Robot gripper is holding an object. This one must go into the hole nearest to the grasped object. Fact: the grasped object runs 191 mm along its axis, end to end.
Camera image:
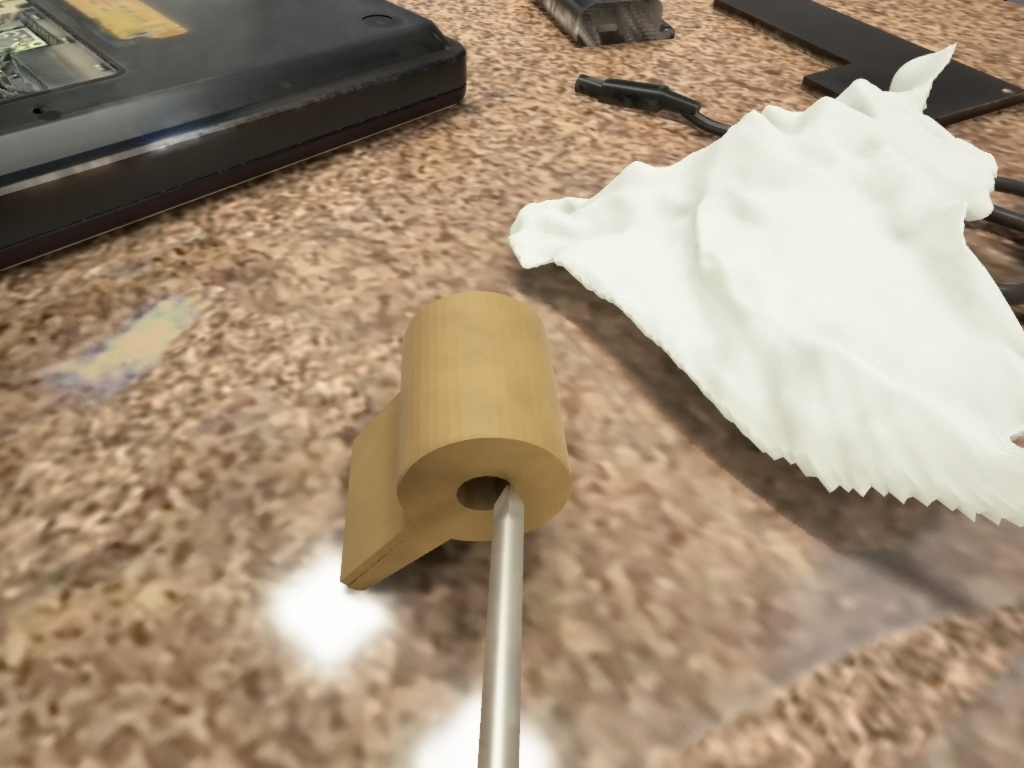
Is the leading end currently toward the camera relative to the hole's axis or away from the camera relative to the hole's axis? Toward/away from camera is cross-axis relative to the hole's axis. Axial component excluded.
toward
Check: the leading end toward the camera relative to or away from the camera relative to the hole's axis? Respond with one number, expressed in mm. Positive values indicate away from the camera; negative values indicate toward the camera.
-4
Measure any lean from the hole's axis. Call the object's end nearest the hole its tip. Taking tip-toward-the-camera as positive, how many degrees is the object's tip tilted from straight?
-9 degrees
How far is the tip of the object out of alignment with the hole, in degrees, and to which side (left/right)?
6 degrees, right
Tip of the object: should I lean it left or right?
Left.
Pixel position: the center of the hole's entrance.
[485, 493]
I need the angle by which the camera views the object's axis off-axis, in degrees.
45°
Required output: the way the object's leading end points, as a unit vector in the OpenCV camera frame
[0.02, -0.60, 0.80]
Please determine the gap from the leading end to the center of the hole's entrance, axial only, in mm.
1 mm
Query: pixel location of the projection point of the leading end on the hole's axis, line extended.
[486, 500]
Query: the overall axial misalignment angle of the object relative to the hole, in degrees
10°
